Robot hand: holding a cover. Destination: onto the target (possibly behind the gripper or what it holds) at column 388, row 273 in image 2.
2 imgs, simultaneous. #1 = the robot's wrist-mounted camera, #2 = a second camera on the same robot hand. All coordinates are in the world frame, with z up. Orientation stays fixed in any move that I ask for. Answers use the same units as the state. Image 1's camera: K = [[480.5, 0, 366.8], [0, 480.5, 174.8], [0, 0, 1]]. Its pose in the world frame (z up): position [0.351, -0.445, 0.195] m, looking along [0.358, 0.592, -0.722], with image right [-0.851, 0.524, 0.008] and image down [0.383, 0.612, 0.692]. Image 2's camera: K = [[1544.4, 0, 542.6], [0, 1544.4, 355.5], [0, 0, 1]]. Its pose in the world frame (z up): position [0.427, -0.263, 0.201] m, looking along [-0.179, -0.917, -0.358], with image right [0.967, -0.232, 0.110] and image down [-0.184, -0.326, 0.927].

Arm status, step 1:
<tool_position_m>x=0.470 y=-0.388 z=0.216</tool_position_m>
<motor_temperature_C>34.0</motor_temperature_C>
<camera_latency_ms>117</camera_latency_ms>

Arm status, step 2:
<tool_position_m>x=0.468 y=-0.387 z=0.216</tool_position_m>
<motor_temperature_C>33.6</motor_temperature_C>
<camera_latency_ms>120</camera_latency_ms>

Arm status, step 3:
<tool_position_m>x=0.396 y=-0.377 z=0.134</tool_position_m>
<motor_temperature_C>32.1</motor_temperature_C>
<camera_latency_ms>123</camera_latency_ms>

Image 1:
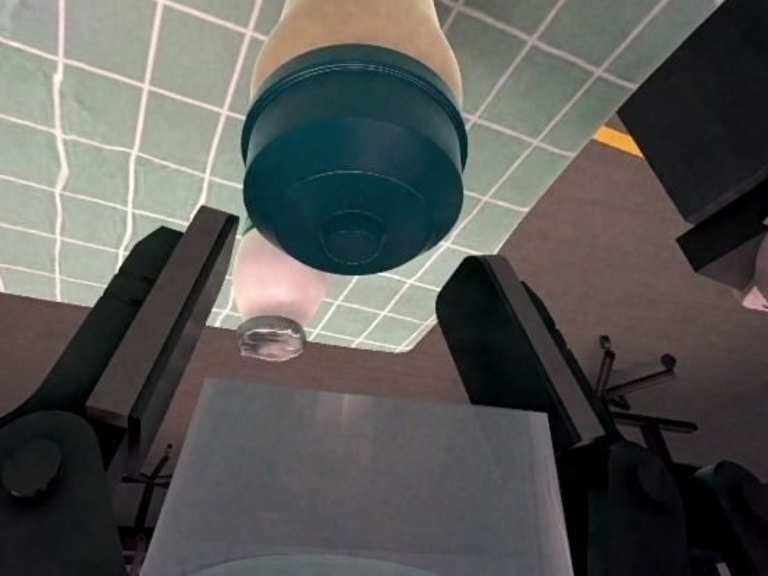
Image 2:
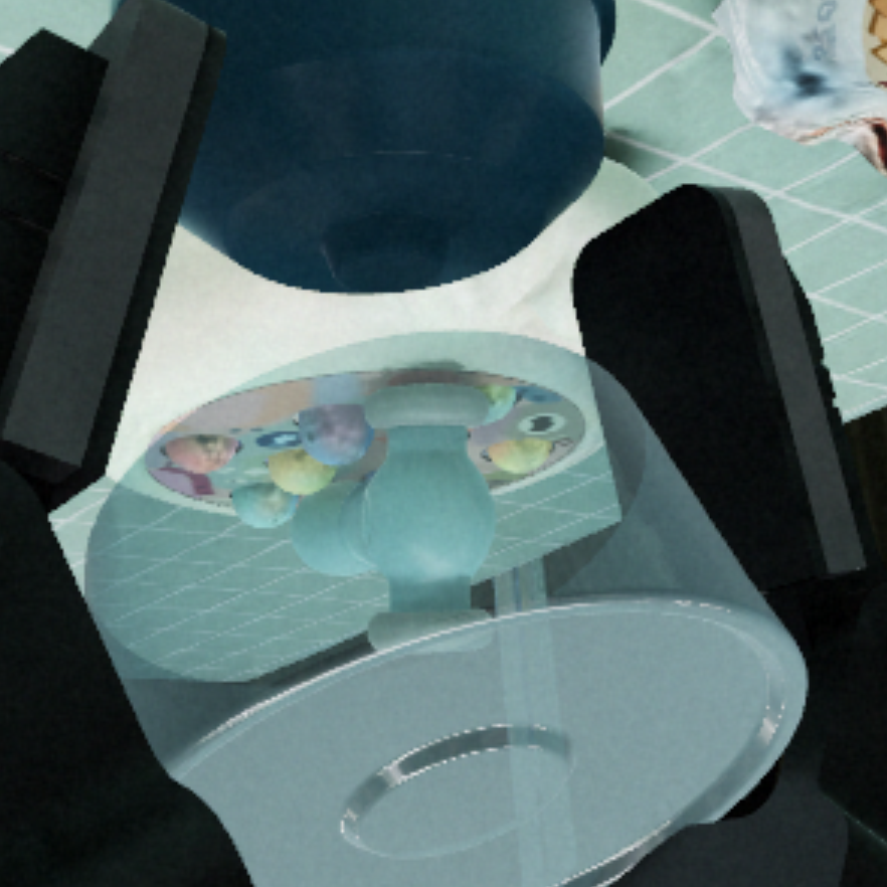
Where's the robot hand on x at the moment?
0.396
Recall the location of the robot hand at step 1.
x=0.470 y=-0.388 z=0.216
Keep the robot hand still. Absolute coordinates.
x=0.396 y=-0.377 z=0.134
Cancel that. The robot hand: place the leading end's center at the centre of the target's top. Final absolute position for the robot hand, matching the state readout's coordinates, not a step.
x=0.397 y=-0.381 z=0.109
